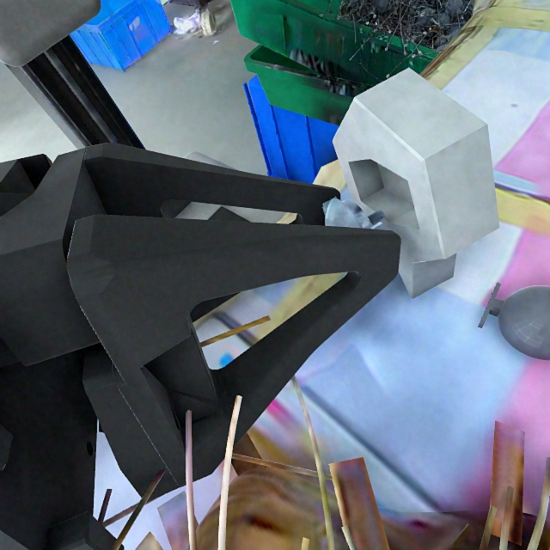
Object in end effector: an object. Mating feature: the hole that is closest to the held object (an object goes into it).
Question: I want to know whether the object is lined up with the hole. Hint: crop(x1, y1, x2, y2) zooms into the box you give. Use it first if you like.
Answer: crop(310, 120, 530, 340)
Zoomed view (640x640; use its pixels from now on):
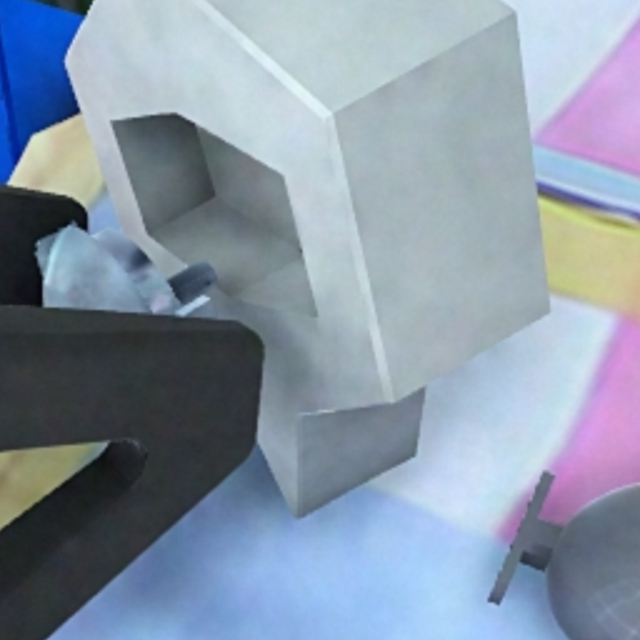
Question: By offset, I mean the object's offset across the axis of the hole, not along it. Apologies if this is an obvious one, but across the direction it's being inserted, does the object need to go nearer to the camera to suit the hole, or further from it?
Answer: nearer
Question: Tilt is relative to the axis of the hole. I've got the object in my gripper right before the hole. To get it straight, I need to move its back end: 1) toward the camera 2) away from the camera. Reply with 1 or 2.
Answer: 1
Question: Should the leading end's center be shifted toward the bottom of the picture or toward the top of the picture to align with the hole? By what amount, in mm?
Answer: up, 6.2 mm
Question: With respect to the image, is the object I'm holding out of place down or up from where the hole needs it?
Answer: down
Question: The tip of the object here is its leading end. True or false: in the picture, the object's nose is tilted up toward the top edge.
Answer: True
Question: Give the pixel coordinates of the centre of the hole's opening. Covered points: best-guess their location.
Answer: (204, 210)
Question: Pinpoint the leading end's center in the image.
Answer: (209, 273)
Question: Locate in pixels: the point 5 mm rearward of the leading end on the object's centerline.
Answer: (170, 296)
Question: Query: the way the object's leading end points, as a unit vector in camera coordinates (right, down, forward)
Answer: [0.85, -0.52, 0.01]
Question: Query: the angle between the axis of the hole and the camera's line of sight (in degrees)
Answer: 67 deg
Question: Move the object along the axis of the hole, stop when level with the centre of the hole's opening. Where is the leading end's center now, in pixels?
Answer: (224, 264)
